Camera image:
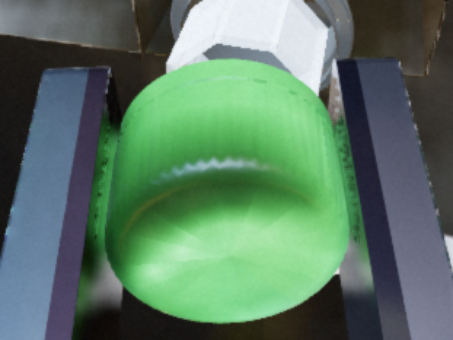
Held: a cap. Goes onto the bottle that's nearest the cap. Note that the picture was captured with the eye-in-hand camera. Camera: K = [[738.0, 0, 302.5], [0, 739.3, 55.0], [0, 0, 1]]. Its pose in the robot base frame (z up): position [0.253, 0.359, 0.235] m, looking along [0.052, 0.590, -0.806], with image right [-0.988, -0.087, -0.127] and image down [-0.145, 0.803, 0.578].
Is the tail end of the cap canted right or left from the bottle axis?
right

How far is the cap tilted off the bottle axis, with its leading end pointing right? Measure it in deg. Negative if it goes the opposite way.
-12

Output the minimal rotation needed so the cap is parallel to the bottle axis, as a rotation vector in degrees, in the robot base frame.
[-1, 13, 0]

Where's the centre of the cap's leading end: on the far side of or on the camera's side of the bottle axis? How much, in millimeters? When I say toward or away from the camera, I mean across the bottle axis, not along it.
far side, 1.6 mm

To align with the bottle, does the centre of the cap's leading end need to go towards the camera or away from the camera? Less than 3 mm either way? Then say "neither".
neither

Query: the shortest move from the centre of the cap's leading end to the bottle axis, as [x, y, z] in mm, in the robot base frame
[-0.2, -1.6, 0.0]

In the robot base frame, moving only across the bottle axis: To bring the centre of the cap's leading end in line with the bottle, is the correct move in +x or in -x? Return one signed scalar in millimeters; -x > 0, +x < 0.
0.2

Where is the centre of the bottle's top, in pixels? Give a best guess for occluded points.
(240, 100)

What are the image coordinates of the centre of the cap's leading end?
(227, 143)

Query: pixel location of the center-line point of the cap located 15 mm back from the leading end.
(229, 241)

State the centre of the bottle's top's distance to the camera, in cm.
9.4 cm

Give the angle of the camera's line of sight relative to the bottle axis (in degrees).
41 deg

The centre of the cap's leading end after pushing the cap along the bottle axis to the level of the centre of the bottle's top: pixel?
(238, 109)

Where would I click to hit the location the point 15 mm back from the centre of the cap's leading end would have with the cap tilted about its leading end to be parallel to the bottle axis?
(197, 240)
